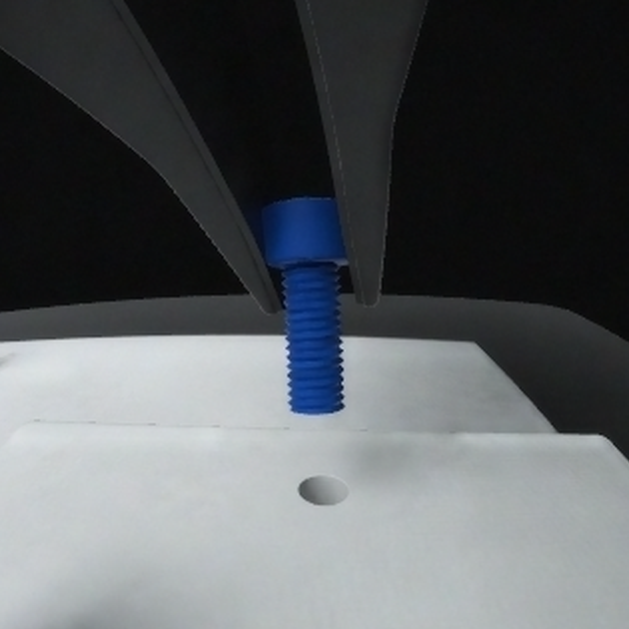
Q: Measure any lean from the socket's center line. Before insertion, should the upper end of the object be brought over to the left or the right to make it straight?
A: right
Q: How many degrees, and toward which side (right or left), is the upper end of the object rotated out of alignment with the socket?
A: 4° to the left
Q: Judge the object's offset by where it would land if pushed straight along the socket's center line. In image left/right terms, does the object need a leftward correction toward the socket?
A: No
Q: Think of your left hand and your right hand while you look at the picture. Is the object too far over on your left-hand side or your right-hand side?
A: It's too far over on the left-hand side.
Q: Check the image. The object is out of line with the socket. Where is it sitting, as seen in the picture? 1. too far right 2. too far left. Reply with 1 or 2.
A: 2
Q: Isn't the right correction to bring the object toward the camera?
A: No
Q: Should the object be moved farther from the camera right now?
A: Yes
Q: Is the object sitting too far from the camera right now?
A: No
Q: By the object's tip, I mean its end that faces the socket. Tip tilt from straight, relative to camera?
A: 14° toward the camera.
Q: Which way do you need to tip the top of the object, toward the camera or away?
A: toward
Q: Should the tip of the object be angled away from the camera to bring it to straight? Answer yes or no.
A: yes
